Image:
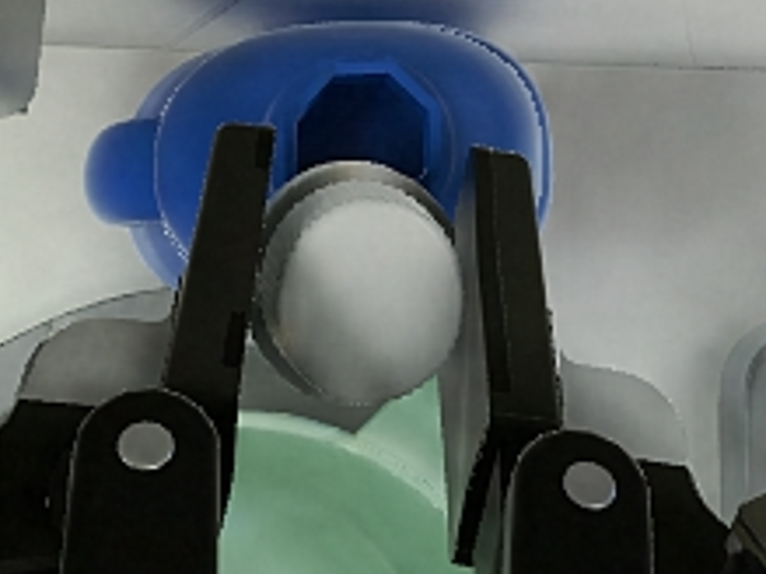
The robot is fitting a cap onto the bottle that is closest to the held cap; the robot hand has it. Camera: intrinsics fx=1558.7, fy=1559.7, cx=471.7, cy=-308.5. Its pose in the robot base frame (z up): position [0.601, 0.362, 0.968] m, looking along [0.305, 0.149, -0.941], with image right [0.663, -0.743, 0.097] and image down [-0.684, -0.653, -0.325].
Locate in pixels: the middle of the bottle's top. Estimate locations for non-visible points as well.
x=363, y=143
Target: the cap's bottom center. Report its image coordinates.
x=349, y=276
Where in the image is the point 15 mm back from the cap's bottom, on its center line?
x=360, y=288
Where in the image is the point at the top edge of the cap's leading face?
x=352, y=160
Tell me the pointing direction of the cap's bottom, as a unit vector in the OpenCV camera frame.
[-0.16, 0.27, 0.95]
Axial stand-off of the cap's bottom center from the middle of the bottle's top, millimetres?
Can't tell exactly when looking along the axis: probably 0 to 8 mm. A look from the side would help.
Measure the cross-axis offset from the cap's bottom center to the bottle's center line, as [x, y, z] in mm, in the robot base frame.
[12.0, 8.8, 0.0]
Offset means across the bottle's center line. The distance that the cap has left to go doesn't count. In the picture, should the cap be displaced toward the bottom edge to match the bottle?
No
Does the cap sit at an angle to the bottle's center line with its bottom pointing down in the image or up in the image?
Up
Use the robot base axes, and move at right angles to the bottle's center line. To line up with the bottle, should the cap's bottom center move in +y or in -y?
+y
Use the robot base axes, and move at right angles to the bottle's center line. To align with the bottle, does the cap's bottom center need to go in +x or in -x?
+x
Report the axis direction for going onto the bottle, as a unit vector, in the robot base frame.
[0.00, 0.00, -1.00]
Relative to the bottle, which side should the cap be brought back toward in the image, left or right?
Right
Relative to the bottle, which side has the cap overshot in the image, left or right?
Left
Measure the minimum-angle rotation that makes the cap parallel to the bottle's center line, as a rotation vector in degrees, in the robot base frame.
[-5, 0, 0]
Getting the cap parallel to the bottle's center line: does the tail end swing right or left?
Left
